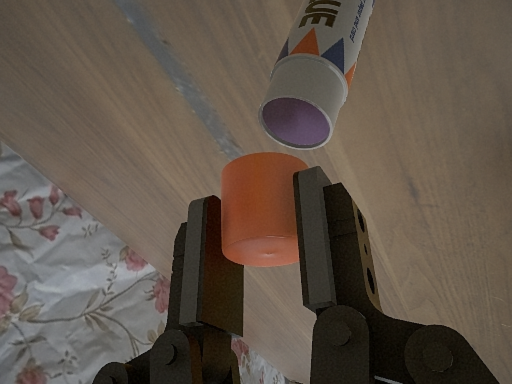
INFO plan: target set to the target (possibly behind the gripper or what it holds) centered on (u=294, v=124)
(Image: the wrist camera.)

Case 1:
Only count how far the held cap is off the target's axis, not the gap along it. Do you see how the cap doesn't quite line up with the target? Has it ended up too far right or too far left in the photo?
It's ended up too far left.
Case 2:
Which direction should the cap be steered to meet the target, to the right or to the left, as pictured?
It should be steered to the right.
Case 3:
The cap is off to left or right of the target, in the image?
Left
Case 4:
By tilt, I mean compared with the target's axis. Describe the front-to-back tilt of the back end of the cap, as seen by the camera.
Leaning away from the camera
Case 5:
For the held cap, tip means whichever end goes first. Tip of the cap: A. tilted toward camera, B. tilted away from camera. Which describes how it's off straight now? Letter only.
A
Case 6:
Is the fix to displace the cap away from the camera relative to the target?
No
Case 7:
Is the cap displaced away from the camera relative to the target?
Yes
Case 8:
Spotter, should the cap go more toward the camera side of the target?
Yes
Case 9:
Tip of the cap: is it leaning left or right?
Left.
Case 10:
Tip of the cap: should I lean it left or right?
Right.
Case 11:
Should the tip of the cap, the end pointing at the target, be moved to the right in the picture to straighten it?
Yes
